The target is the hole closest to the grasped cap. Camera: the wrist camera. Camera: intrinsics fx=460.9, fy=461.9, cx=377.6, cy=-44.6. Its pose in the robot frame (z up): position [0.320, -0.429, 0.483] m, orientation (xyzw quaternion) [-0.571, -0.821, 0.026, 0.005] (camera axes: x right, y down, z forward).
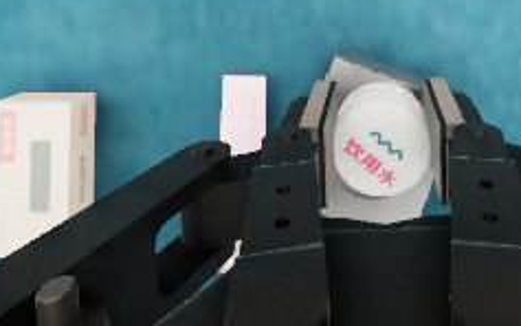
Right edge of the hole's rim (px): (416, 156)
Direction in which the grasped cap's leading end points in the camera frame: [-0.01, -0.08, 1.00]
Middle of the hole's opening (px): (370, 152)

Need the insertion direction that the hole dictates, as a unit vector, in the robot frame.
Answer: [0.00, 0.00, -1.00]

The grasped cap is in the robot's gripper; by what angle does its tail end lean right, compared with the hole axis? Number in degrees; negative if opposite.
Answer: 2

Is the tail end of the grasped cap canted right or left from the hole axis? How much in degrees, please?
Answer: 2 degrees right
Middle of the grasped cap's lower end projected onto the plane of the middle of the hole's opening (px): (381, 122)

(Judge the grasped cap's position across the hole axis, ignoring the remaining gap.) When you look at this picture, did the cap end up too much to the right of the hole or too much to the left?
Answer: right

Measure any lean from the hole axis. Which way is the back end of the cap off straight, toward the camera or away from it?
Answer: Away from the camera, by 7°.

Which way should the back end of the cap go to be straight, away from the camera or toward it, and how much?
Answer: Toward the camera, 7 degrees.

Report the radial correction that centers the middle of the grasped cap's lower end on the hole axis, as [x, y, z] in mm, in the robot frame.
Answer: [10.9, 0.0, 0.0]
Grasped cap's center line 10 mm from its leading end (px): (381, 140)
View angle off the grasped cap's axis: 25 degrees

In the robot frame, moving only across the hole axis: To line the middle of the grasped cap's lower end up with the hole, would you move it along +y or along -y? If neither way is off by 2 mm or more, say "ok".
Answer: ok
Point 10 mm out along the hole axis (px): (369, 163)
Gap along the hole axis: 4.3 mm

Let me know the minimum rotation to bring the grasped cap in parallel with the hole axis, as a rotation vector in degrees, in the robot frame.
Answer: [4, -7, 0]
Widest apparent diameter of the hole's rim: 95 px
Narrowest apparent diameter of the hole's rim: 92 px

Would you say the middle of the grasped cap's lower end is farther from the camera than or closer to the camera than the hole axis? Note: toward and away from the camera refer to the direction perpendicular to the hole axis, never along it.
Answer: Closer

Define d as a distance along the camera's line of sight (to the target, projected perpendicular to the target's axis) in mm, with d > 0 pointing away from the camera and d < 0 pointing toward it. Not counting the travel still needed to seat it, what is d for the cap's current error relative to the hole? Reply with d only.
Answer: -10.5

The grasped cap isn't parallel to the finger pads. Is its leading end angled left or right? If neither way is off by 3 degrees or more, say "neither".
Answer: neither
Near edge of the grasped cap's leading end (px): (384, 82)
